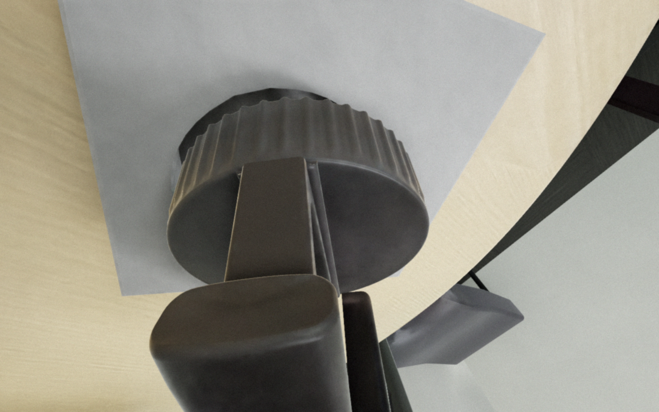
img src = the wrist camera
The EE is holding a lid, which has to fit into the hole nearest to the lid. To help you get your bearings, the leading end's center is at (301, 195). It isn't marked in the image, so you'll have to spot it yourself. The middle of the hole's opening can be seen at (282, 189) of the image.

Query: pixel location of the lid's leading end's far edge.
(320, 249)
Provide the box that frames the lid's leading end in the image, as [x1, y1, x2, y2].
[182, 95, 411, 251]
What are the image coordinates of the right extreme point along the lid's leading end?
(411, 179)
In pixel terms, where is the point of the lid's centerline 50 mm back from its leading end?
(311, 376)
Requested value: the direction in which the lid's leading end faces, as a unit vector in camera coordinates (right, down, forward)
[-0.10, -0.78, 0.62]
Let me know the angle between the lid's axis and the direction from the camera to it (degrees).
49 degrees
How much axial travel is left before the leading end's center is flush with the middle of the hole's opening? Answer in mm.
13.3 mm
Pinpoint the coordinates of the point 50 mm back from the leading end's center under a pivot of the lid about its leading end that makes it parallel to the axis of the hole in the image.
(358, 351)
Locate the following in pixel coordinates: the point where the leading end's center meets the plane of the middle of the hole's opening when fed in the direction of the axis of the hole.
(293, 173)
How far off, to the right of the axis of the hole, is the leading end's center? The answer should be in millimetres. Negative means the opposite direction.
5.5
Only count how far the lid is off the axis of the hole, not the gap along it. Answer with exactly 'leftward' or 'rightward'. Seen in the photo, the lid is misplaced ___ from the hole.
rightward
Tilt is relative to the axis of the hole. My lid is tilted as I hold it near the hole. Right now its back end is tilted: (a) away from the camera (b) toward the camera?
a
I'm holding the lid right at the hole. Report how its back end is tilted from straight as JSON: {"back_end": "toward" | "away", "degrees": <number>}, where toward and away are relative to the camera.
{"back_end": "away", "degrees": 10}
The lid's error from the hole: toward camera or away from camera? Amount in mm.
Toward camera, 5.4 mm.
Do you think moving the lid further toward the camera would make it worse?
Yes
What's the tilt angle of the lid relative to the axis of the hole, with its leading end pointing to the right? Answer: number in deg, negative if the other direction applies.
12
